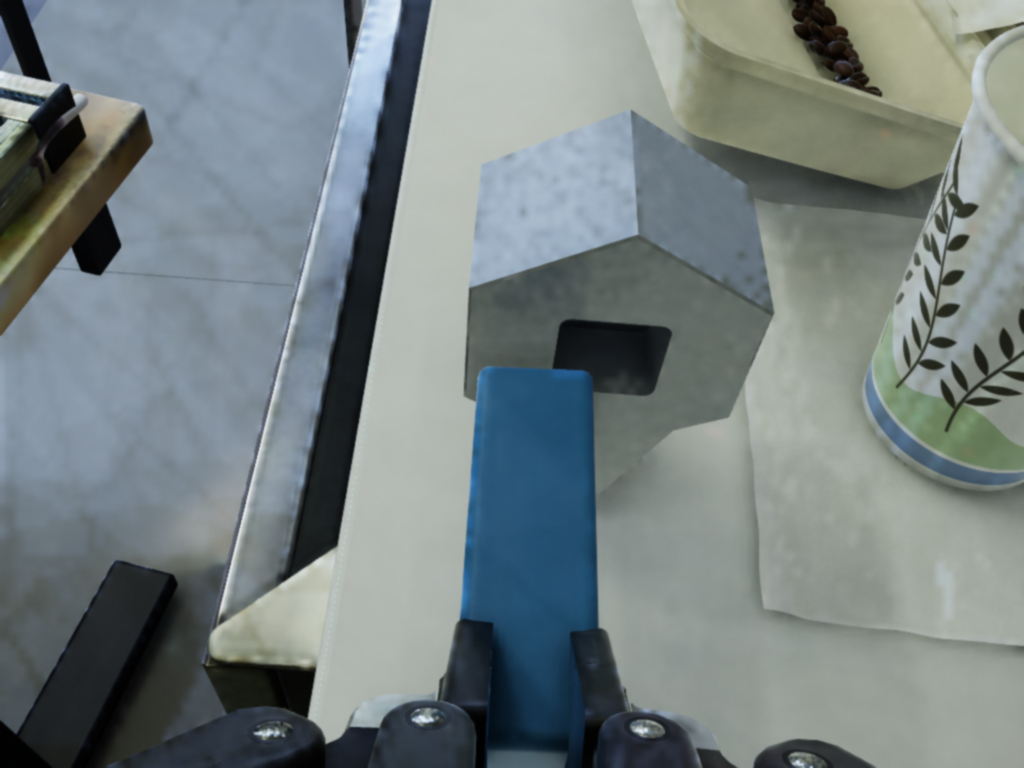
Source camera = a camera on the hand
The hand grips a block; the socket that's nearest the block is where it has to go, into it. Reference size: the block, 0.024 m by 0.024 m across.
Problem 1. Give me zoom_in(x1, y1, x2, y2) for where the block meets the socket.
zoom_in(210, 148, 830, 768)
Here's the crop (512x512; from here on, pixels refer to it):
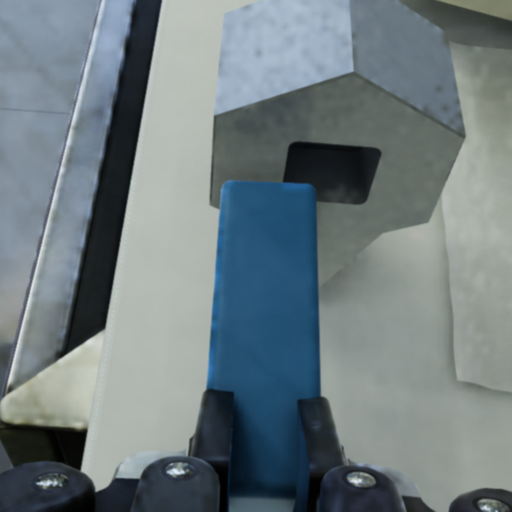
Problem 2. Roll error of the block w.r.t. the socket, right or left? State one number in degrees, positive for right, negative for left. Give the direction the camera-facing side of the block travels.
-3
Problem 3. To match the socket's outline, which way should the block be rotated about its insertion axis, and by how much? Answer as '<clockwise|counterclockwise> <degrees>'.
clockwise 3
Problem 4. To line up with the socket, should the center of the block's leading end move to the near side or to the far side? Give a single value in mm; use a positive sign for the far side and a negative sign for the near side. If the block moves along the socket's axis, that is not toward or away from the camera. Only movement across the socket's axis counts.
5.1
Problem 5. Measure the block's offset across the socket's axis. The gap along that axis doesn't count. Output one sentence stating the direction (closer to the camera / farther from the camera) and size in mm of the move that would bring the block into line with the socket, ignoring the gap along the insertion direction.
Move it 5.1 mm farther from the camera.
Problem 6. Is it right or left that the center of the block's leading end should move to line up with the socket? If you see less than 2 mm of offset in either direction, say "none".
Right
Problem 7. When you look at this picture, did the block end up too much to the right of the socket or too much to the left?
left
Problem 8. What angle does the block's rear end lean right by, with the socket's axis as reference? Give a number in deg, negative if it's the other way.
0
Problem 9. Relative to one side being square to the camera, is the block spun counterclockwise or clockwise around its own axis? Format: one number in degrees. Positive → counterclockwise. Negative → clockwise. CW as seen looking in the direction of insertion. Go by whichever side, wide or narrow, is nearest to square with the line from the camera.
-1
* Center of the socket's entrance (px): x=329, y=174
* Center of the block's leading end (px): x=267, y=206
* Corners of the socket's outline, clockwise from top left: x=289, y=140, x=383, y=148, x=365, y=205, x=279, y=198
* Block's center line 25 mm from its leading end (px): x=265, y=288
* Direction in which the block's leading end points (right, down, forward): [0.04, -0.78, 0.62]
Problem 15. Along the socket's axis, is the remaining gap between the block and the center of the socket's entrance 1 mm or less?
No
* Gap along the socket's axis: 15.5 mm
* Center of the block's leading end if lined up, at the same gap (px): x=330, y=218
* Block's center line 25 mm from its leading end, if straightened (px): x=264, y=288
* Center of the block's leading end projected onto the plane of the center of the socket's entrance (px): x=269, y=162
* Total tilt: 0 deg
